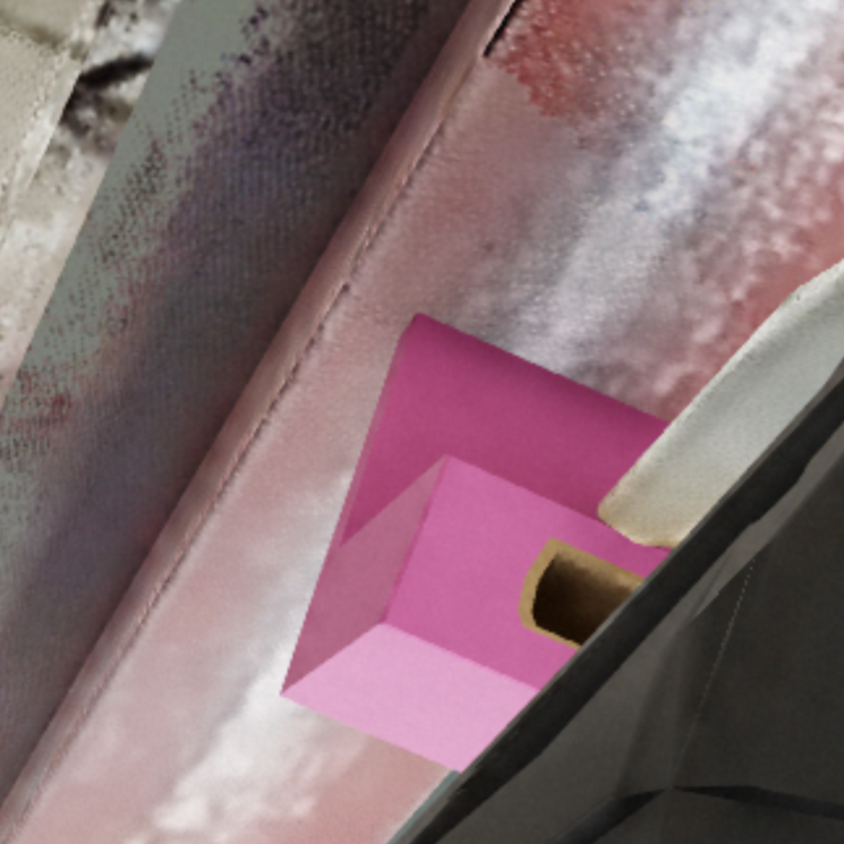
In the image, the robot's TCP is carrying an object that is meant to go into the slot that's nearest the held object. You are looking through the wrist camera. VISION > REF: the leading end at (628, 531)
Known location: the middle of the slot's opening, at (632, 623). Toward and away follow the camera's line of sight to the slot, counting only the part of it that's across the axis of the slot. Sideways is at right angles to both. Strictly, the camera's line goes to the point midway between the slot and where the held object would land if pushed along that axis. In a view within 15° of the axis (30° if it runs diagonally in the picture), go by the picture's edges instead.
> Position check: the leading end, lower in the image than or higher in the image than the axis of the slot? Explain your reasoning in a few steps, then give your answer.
Leading end at (628, 531), slot at (632, 623)
Gap along the axis ≈ 1.8 mm
Pushed straight in, it lands at (623, 535)
Its miss has a component of 81.1 px up in the image
Scale that way ≈ 10.63 px/mm
Offset = 81.1 / 10.63 = 7.6 mm
=> Higher
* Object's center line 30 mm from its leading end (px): (736, 457)
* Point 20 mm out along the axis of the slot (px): (701, 587)
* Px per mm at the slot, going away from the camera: 10.0
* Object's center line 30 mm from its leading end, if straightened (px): (737, 464)
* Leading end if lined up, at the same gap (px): (637, 620)
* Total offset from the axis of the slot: 8.4 mm
